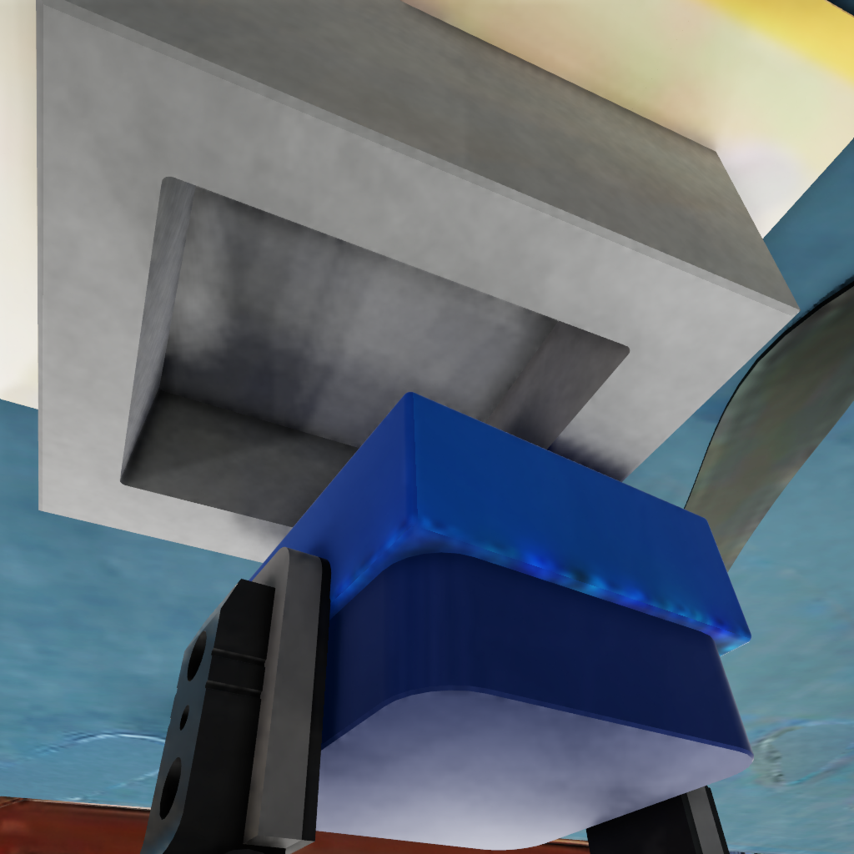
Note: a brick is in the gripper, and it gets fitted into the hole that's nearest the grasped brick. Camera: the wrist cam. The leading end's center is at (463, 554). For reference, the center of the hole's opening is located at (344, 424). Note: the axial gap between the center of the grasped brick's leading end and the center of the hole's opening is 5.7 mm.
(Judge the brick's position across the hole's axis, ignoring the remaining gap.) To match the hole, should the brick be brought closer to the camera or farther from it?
Closer

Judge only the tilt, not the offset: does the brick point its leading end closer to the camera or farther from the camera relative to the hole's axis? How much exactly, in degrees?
farther, 1°

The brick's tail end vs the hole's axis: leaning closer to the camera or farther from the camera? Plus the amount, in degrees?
closer, 1°

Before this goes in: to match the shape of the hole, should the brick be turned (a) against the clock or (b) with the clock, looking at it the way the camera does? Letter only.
a

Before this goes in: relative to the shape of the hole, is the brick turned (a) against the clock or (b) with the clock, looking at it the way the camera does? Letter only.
b

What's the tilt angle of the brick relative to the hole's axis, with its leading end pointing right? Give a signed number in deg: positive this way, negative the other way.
-4

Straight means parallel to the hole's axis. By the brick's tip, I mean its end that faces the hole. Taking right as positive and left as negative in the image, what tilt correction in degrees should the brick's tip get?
4°

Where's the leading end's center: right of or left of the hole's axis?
right
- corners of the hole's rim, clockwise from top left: (162, 173), (633, 348), (446, 566), (119, 483)
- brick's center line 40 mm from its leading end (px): (483, 784)
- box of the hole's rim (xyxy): [119, 173, 633, 566]
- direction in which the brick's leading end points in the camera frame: [-0.04, -0.73, 0.68]
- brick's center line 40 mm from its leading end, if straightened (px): (463, 786)
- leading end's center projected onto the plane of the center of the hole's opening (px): (463, 528)
